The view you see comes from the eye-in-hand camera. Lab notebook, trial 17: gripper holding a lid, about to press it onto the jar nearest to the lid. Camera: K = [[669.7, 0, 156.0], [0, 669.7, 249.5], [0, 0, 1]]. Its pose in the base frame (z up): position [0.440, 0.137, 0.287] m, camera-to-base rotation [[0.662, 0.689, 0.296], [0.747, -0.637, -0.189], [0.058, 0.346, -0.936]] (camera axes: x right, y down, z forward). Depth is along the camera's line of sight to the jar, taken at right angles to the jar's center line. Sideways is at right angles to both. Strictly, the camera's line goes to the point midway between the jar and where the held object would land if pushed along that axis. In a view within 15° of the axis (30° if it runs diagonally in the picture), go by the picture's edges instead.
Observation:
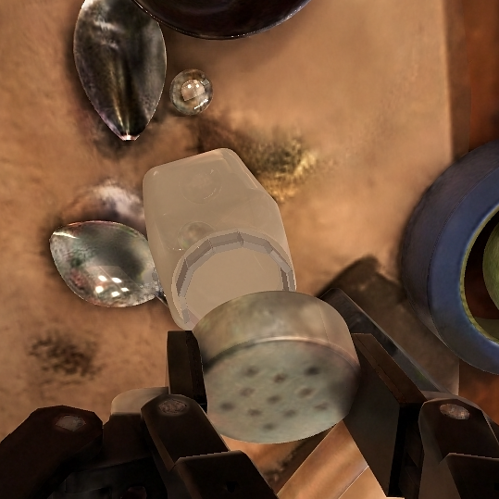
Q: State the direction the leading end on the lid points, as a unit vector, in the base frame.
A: [-0.21, 0.25, -0.95]
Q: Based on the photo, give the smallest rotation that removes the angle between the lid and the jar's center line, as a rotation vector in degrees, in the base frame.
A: [-14, -12, 0]
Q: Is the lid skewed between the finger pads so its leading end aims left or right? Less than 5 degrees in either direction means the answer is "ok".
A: ok
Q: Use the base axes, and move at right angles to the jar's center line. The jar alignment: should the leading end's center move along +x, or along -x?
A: -x
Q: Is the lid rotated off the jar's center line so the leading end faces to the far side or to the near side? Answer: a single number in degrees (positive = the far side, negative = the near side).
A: -16
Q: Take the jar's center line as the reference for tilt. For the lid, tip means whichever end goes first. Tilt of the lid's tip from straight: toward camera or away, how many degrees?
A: Toward, 16°
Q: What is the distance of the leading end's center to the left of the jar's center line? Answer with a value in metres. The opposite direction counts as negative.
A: -0.0018
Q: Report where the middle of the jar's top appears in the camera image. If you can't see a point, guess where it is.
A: [237, 297]
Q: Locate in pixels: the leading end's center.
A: [266, 346]
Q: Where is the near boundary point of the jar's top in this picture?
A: [215, 246]
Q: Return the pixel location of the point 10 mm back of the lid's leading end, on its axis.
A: [271, 377]
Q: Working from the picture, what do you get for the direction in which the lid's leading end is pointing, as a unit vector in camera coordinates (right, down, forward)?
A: [-0.01, -0.63, 0.78]
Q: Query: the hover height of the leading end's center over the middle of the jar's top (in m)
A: 0.0316 m
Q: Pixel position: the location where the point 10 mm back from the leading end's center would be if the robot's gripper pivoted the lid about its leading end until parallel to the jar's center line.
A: [275, 366]
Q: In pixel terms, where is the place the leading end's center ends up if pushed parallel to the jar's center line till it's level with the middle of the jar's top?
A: [243, 295]
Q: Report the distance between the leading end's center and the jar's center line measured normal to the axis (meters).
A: 0.0018 m
